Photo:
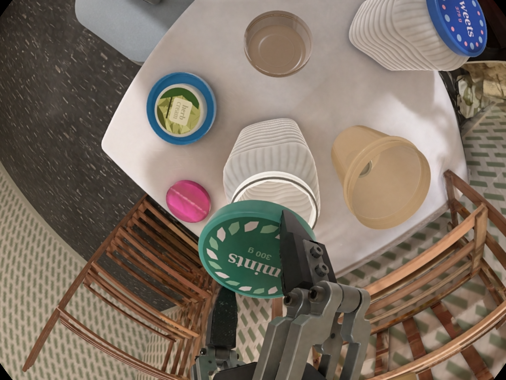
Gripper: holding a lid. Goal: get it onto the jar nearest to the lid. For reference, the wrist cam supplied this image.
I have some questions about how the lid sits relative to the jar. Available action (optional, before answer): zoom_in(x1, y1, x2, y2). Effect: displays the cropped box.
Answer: zoom_in(140, 140, 350, 350)
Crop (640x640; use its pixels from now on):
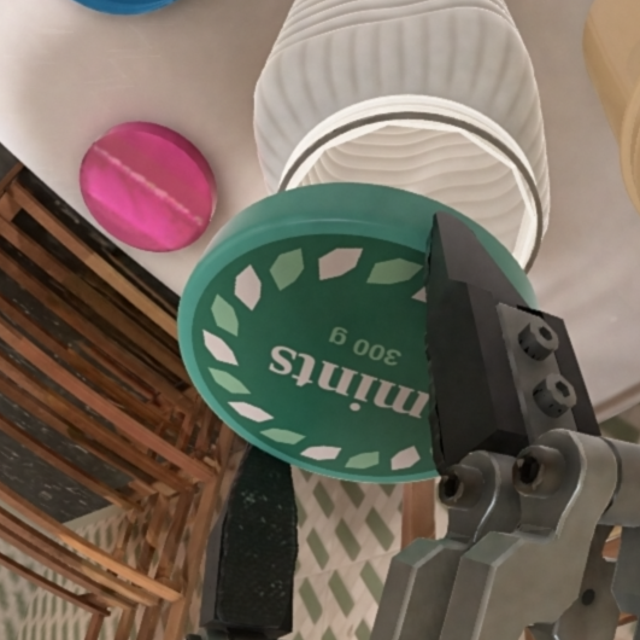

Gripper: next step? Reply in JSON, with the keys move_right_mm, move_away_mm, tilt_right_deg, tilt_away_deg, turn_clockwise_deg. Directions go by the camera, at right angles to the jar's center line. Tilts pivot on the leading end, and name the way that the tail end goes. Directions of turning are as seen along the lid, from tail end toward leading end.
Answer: {"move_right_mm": 11.4, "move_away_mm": 5.2, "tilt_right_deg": 6, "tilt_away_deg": 4, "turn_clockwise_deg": 0}

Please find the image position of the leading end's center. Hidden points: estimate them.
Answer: (361, 340)

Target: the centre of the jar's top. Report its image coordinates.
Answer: (407, 237)

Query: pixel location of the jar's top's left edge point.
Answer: (270, 231)

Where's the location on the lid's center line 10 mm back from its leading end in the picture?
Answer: (354, 368)

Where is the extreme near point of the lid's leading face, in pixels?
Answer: (365, 183)

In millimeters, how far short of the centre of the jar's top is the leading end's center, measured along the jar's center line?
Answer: 50 mm

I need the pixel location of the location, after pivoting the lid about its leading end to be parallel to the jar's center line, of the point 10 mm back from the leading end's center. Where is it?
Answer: (358, 370)

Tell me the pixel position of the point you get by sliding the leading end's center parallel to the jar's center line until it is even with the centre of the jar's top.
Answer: (371, 222)

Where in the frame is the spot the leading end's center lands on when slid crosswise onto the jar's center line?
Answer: (406, 356)
